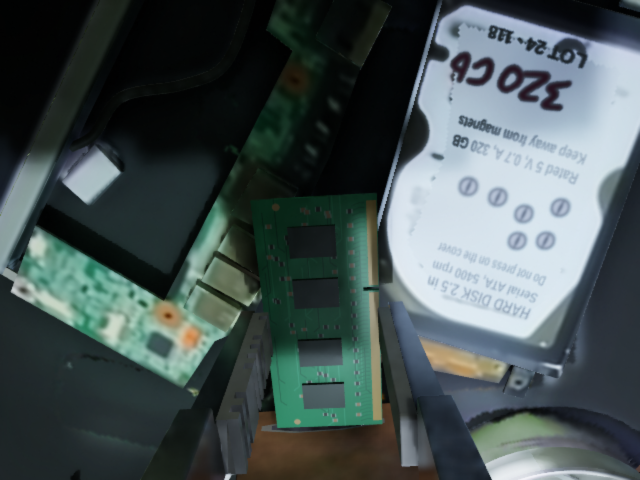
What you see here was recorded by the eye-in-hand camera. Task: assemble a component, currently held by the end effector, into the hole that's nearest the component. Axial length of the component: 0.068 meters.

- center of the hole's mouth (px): (322,424)
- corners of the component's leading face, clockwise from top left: (277,425), (382,421), (382,424), (277,427)
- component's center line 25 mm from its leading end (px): (324,350)
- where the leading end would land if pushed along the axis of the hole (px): (331,438)
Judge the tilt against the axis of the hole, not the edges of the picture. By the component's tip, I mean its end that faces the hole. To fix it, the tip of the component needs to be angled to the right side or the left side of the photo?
It needs to be angled to the right side.
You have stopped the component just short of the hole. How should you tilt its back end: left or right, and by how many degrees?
Left, 4°
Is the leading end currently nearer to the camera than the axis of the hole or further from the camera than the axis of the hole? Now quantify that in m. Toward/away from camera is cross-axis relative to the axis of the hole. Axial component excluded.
0.0051 m nearer
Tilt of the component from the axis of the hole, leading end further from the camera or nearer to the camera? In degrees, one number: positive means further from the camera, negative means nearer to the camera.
-12
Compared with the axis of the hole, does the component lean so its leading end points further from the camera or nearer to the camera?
nearer
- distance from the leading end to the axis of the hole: 0.0055 m
